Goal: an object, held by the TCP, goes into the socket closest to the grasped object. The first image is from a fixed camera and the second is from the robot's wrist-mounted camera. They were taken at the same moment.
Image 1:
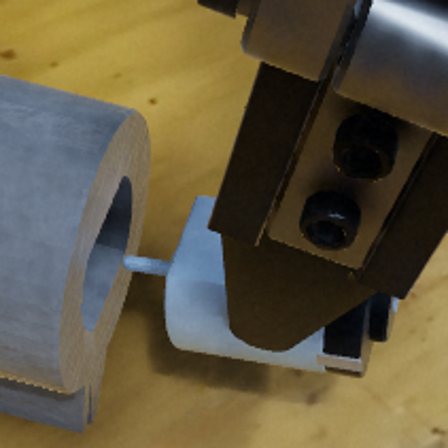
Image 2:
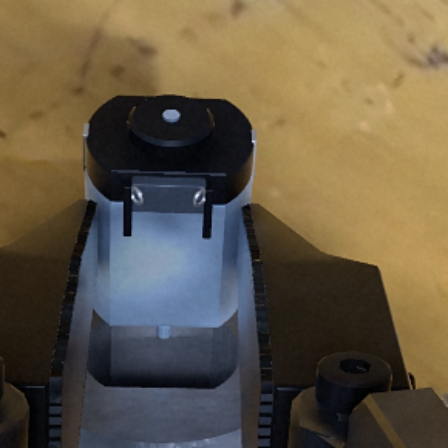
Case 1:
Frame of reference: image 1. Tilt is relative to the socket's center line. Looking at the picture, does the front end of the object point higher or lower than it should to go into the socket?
lower

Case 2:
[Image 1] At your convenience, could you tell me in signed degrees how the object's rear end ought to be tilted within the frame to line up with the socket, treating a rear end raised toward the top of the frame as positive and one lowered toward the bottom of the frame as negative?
-5.3°

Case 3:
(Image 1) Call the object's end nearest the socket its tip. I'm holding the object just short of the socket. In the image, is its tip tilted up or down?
Down

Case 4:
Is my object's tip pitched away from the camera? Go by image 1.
Yes.

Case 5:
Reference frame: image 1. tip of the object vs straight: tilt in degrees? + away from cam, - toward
+6.8°
